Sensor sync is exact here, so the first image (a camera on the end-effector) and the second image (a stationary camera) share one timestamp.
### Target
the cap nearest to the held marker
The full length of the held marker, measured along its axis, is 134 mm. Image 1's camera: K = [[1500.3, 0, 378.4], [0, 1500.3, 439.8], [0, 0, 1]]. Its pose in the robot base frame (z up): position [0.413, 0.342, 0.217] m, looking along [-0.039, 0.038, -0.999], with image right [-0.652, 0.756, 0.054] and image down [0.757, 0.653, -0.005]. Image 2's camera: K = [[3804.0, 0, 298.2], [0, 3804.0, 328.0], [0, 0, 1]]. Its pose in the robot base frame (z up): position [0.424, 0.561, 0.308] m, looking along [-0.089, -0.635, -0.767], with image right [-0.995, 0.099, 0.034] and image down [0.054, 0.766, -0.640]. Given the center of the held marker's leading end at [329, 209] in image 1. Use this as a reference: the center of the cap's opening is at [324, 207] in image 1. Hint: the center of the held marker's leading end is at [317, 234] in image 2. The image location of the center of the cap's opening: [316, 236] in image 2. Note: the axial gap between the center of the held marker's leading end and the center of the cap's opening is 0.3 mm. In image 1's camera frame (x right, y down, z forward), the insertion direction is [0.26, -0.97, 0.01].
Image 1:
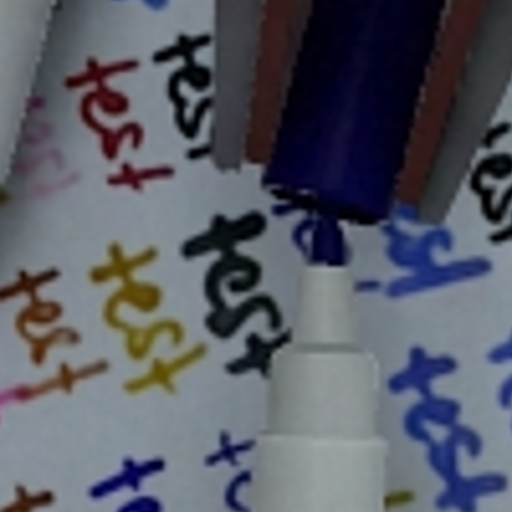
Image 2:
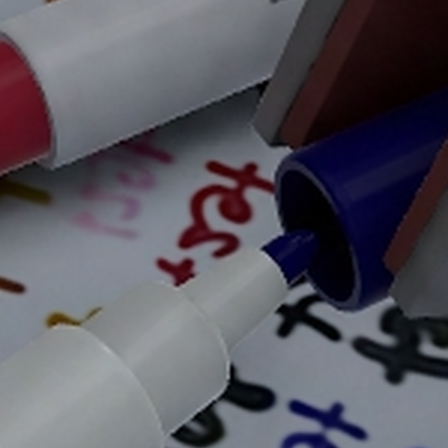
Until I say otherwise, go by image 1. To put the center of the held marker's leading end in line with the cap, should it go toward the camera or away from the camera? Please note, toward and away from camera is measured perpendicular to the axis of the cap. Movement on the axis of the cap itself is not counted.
Away
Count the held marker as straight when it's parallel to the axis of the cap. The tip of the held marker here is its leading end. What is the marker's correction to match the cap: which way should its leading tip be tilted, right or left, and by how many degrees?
Right, 13 degrees
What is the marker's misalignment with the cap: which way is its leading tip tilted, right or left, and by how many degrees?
Left, 13 degrees
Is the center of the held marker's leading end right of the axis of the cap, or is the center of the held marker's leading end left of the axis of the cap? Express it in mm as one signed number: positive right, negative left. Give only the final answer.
1
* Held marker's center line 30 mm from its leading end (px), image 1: [319, 462]
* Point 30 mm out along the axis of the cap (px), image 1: [259, 450]
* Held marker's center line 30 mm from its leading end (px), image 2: [81, 412]
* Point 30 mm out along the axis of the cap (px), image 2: [38, 359]
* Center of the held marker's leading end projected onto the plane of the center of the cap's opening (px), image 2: [320, 233]
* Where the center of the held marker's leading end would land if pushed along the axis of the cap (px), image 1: [329, 207]
